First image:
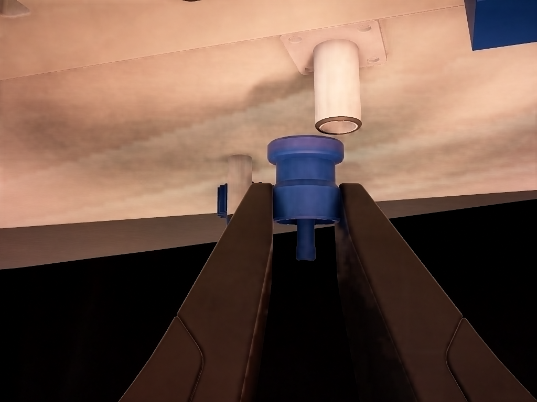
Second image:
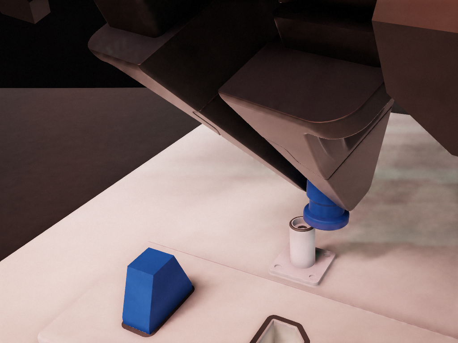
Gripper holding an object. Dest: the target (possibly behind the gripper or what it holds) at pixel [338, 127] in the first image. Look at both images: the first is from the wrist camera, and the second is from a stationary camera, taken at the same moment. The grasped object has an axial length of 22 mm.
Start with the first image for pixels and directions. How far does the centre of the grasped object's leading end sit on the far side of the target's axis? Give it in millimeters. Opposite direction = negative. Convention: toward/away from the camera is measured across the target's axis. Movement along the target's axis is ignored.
4.1
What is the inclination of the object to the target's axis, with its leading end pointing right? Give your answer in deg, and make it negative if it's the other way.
1
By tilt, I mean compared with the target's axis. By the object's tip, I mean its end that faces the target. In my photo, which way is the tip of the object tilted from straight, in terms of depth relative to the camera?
Toward the camera
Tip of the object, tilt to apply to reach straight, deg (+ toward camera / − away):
-5°
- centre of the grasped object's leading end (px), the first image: [305, 144]
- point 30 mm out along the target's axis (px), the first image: [344, 294]
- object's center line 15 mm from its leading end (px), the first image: [305, 223]
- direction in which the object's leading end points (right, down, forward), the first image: [0.01, -0.99, 0.14]
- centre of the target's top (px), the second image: [302, 222]
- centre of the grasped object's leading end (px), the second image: [325, 219]
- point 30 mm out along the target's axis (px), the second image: [300, 138]
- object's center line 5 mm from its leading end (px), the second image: [326, 205]
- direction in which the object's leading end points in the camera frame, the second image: [0.01, 0.90, 0.43]
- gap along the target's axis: 1.5 mm
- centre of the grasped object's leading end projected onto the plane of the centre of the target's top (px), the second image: [325, 223]
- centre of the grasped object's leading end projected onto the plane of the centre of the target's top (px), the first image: [305, 136]
